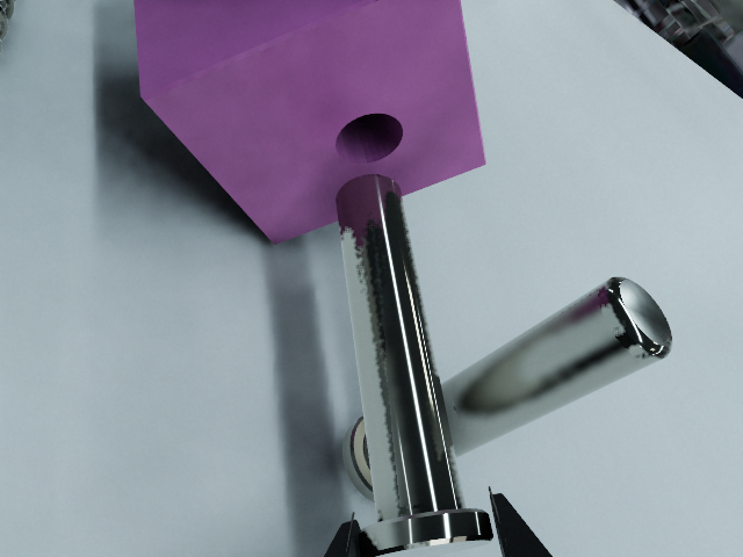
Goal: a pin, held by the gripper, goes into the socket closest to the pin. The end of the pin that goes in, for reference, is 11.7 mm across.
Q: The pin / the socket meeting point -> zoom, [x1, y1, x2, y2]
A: [150, 40, 600, 490]
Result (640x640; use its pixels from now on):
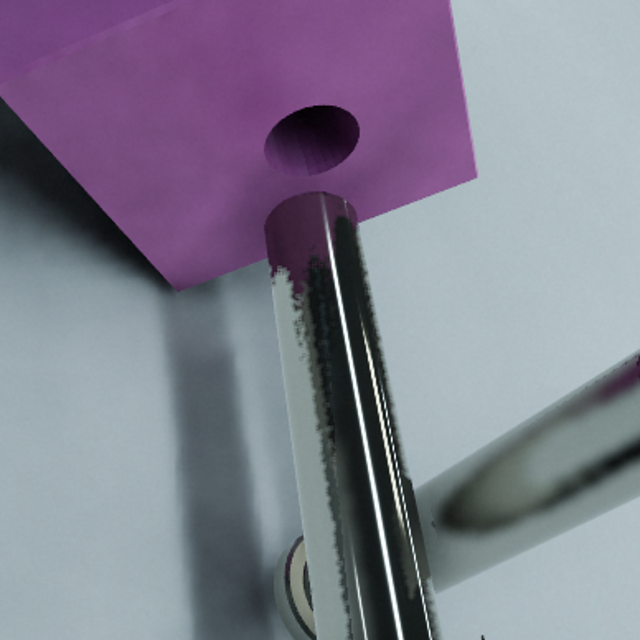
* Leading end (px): (309, 217)
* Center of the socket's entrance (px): (312, 142)
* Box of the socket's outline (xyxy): [264, 105, 359, 176]
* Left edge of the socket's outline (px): (265, 158)
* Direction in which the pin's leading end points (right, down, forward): [-0.13, -0.85, 0.51]
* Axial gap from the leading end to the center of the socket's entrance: 8.1 mm
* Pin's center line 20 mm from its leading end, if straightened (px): (351, 354)
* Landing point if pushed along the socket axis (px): (295, 169)
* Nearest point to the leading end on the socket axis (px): (328, 191)
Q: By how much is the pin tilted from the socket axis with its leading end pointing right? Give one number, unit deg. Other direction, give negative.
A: 6
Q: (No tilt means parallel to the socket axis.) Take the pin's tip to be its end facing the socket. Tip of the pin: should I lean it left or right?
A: Left.
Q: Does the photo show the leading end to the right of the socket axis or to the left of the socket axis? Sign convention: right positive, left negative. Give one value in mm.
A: -3.2
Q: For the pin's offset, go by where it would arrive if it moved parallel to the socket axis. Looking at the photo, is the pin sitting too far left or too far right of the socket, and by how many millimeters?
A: Too far left, 3.2 mm
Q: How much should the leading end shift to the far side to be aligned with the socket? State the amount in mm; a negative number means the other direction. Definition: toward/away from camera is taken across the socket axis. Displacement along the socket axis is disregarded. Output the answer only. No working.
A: -3.9
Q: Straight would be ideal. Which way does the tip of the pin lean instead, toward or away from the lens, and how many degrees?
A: Away from the lens, 3°
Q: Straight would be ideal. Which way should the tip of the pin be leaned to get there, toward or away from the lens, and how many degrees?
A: Toward the lens, 3°
